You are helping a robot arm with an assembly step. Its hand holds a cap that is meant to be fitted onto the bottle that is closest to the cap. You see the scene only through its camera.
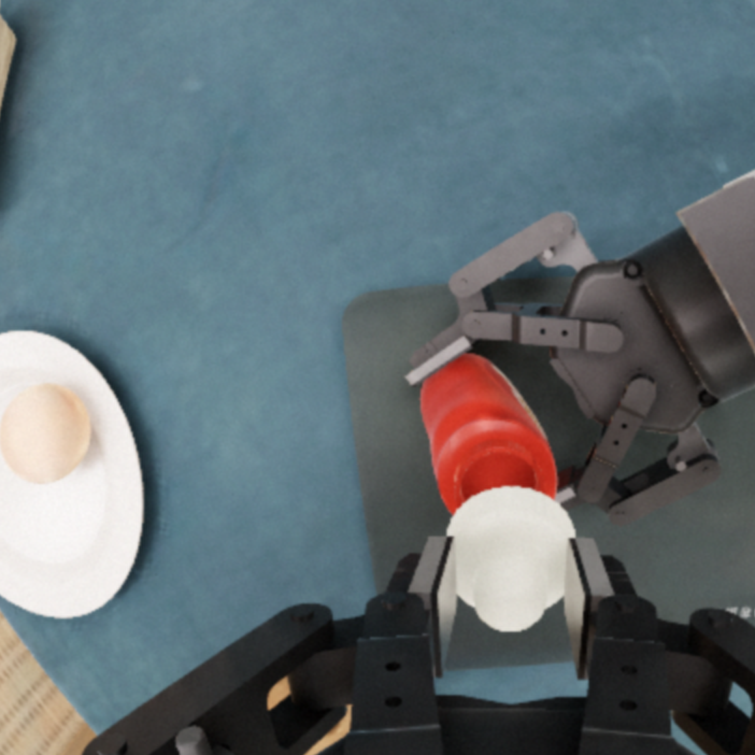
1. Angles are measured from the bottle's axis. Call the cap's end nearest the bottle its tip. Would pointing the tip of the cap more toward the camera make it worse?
Yes
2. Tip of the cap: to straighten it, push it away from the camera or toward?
Away
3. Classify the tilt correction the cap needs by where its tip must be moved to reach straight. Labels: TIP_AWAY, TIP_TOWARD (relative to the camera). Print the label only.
TIP_AWAY
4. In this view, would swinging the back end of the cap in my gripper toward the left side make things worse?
Yes
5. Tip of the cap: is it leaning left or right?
Right.
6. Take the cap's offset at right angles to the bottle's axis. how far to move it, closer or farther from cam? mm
closer, 9.4 mm
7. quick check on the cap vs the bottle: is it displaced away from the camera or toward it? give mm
away from the camera, 9.4 mm
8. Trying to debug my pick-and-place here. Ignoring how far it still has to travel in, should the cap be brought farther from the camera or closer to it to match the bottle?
Closer
